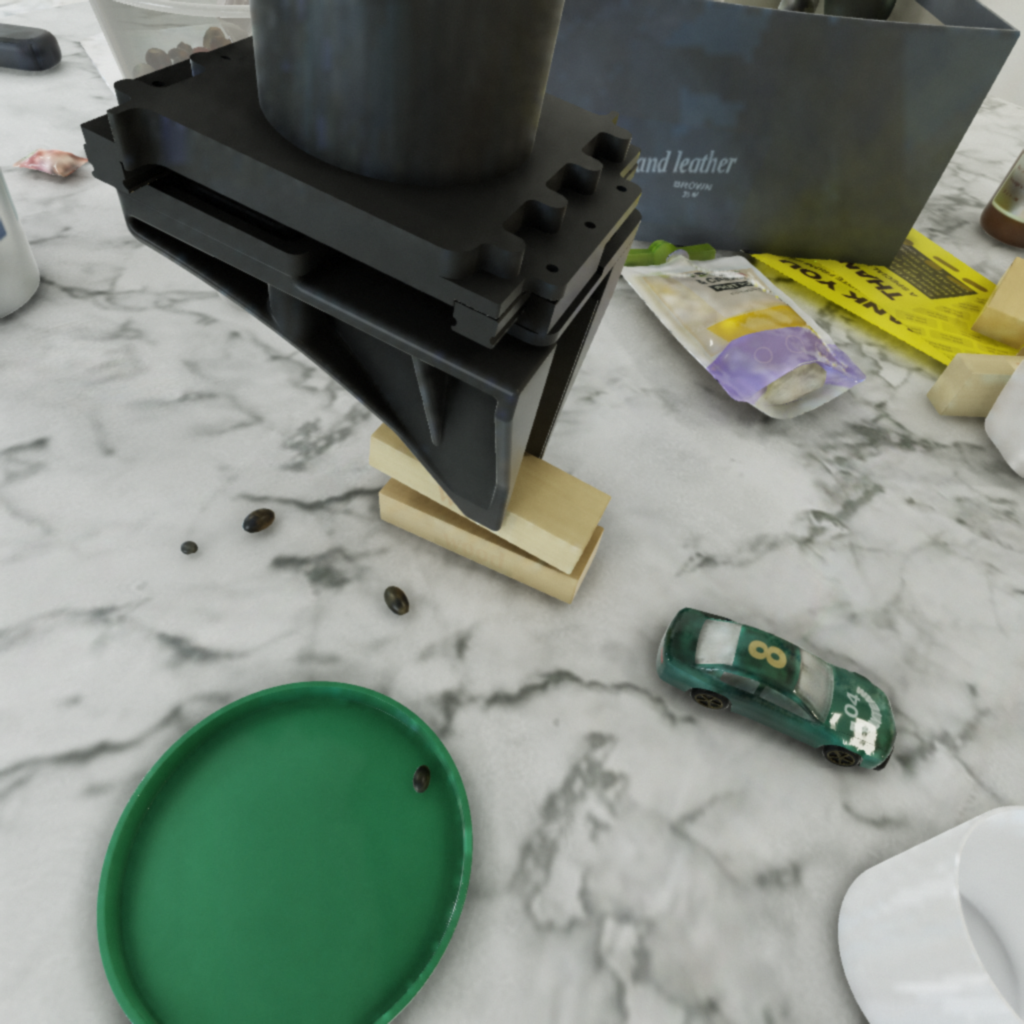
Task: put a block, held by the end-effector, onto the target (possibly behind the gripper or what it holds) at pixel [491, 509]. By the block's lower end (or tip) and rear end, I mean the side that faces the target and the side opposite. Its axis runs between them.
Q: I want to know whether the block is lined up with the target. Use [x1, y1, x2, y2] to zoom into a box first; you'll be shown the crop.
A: [300, 320, 680, 700]
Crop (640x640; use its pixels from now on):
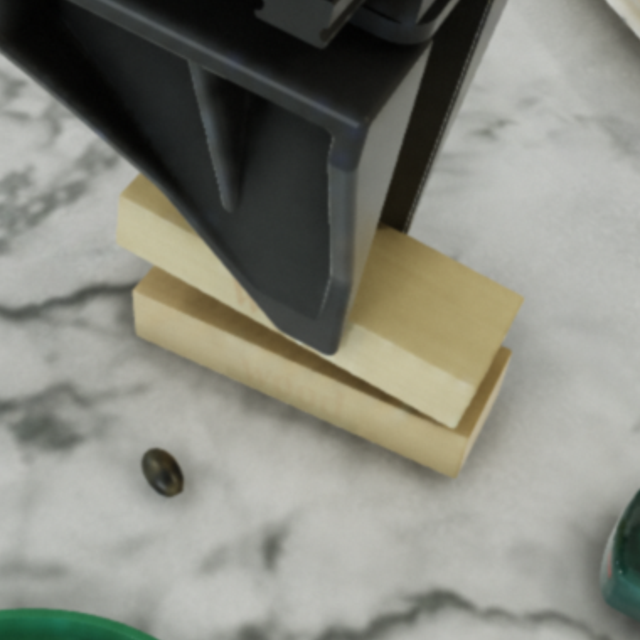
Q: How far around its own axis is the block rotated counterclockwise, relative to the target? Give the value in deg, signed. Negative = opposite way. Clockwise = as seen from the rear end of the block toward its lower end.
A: -0.4
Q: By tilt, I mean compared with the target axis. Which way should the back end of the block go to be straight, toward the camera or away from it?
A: Away from the camera, by 4.2°.
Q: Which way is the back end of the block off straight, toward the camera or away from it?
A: Toward the camera, by 4.2°.
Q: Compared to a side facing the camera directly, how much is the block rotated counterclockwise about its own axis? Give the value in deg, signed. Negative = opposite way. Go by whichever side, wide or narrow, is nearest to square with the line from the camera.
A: -14.2
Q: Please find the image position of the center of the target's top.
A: (322, 319)
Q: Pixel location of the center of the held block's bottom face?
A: (311, 292)
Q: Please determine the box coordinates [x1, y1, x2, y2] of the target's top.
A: [128, 213, 515, 441]
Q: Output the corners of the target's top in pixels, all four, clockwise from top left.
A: (194, 213), (515, 348), (468, 441), (128, 291)
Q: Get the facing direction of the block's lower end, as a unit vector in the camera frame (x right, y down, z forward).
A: [-0.21, 0.56, 0.80]
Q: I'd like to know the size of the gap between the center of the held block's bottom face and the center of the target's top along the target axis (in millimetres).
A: 8.2
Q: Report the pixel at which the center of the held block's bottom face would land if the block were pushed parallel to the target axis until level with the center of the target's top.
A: (308, 319)
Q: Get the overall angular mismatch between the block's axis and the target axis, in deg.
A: 8.2
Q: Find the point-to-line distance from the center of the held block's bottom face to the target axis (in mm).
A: 2.8
